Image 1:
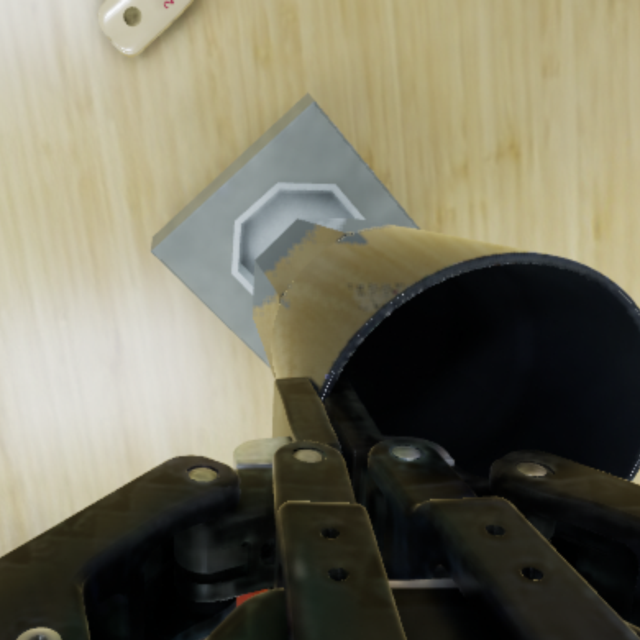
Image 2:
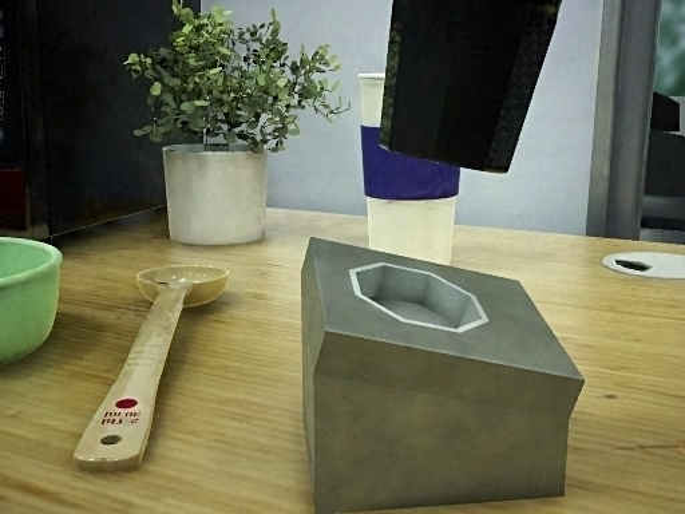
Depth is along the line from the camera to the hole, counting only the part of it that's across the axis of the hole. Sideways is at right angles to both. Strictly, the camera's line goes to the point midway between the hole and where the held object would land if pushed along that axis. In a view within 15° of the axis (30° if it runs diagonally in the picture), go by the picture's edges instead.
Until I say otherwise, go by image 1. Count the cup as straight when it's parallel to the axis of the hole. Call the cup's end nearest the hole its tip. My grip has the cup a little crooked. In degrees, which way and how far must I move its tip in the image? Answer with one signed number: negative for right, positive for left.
-10°
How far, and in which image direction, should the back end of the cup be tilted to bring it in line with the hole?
10° to the left
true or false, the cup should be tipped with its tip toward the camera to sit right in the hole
true
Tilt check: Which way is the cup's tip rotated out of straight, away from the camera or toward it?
The tip is rotated 6° away from the camera.
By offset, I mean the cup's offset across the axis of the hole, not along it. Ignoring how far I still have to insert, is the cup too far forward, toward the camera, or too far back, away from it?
It's too far forward.
